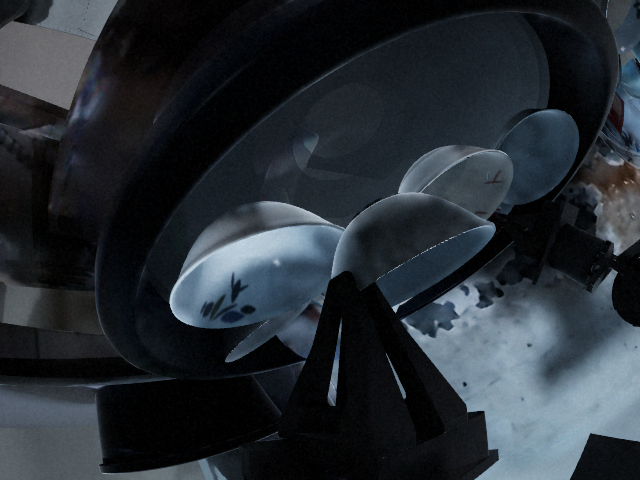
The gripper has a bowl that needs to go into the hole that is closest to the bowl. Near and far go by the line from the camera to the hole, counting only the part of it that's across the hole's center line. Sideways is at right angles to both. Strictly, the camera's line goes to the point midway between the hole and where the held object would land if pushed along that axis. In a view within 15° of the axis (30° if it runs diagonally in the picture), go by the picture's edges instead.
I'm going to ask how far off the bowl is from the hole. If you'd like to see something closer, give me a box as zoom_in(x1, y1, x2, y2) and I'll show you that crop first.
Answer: zoom_in(130, 0, 500, 370)
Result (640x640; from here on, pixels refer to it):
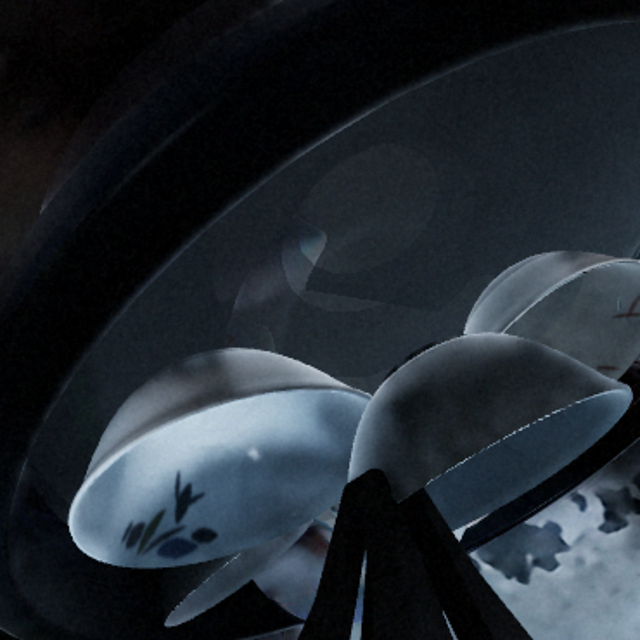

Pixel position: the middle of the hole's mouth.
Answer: [385, 234]

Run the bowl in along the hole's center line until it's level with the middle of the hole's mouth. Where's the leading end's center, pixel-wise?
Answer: [365, 276]

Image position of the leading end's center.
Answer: [430, 373]

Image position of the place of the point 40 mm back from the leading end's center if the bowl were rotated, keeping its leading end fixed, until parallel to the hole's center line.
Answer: [488, 464]

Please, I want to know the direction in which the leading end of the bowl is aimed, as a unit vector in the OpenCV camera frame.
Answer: [-0.38, -0.82, 0.43]

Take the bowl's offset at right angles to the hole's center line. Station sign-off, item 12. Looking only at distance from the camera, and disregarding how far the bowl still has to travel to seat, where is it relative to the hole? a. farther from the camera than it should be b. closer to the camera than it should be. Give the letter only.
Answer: a

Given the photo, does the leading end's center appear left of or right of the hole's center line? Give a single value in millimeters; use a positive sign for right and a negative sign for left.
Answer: -17

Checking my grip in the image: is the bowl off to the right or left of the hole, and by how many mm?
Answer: Left, 17 mm

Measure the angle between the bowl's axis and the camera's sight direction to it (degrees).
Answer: 66°

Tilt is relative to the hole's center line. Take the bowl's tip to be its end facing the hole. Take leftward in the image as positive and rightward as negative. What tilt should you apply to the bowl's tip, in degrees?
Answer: 2°

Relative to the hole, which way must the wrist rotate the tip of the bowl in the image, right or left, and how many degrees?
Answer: Left, 2 degrees
